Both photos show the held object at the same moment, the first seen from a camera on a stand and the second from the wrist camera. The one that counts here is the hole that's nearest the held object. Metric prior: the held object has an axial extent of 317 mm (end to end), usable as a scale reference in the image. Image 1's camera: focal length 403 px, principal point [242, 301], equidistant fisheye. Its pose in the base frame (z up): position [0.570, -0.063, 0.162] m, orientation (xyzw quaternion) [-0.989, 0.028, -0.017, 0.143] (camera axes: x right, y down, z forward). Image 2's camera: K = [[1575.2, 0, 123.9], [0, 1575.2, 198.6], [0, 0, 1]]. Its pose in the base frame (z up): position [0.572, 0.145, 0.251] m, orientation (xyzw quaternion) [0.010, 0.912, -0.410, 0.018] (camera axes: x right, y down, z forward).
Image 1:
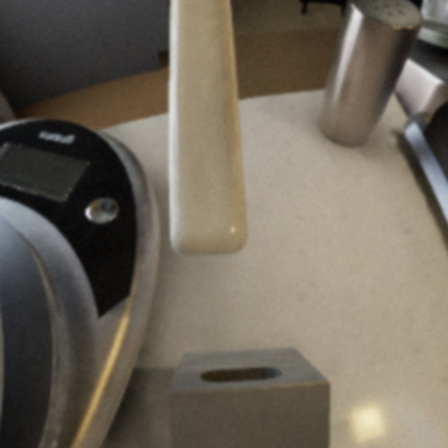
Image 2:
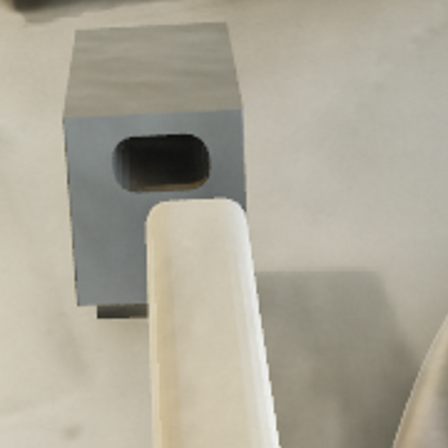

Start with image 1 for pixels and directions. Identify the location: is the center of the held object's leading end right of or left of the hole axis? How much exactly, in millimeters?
5 mm left
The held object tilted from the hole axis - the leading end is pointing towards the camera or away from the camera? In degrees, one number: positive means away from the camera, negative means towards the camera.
-9
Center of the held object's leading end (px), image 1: [210, 255]
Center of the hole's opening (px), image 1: [240, 374]
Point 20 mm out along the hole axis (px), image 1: [236, 274]
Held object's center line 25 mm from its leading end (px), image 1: [204, 140]
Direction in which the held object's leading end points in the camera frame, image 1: [0.07, 0.99, -0.09]
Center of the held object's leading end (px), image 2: [195, 214]
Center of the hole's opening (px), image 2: [161, 163]
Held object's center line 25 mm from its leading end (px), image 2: [204, 307]
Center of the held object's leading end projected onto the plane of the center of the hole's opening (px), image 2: [190, 161]
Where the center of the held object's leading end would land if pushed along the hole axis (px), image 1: [216, 375]
